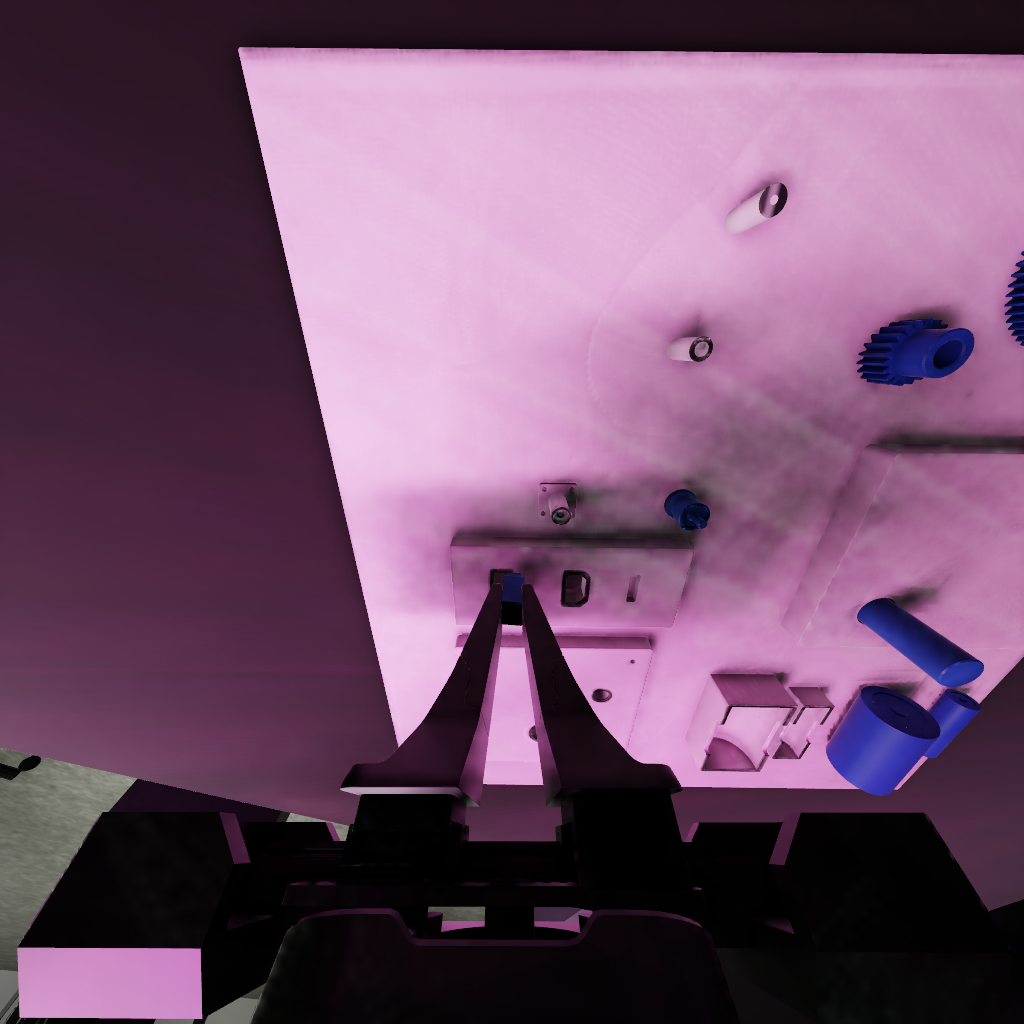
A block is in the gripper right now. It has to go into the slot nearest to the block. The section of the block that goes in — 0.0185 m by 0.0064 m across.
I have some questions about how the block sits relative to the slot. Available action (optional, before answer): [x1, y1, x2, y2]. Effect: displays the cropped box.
[440, 540, 600, 700]
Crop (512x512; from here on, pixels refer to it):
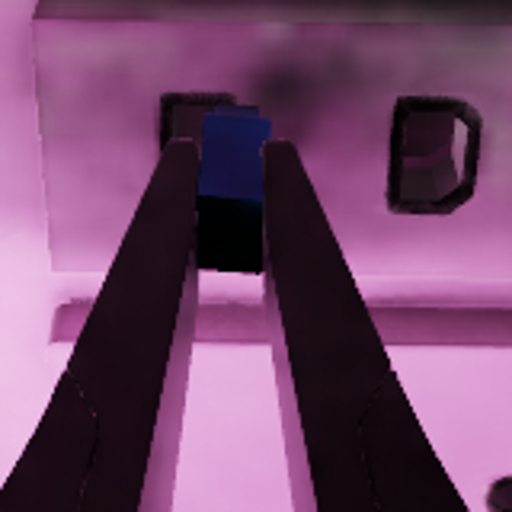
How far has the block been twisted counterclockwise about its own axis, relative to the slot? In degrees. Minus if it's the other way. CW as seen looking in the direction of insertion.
-3.8
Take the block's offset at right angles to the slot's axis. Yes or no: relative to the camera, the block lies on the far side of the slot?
No
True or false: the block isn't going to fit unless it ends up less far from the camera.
False
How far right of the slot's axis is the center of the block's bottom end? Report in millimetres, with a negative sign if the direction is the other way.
5.5
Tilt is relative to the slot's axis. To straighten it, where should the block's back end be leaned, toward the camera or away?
It should be leaned away from the camera.
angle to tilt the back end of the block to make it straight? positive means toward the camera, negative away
-20.1°
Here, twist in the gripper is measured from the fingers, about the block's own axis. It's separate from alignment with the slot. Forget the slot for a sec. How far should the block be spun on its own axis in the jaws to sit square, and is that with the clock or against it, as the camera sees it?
5.2 degrees against the clock
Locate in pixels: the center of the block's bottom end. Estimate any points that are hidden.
[232, 164]
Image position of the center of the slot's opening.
[197, 154]
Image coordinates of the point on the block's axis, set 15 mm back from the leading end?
[231, 201]
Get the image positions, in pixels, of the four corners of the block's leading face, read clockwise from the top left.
[216, 102], [259, 106], [249, 225], [206, 221]
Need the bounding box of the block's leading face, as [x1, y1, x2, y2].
[206, 102, 259, 225]
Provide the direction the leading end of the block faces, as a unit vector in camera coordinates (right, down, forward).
[0.02, -0.10, 0.99]
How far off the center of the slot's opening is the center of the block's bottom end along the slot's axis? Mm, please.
6.8 mm
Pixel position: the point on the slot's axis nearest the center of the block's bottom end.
[195, 183]
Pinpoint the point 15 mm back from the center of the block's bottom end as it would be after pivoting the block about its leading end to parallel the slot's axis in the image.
[232, 235]
